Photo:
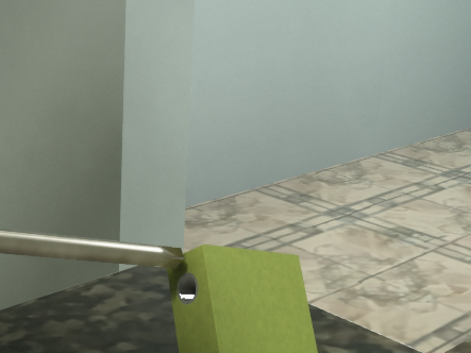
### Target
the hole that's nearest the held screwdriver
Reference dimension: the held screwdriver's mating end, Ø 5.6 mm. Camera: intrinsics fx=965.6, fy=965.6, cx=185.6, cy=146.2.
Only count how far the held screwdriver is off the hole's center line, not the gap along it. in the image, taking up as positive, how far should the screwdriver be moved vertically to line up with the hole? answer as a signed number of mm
-8 mm
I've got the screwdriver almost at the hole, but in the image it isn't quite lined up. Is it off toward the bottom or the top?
top
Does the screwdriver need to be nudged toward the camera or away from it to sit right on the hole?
Toward it
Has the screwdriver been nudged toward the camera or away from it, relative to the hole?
Away from it
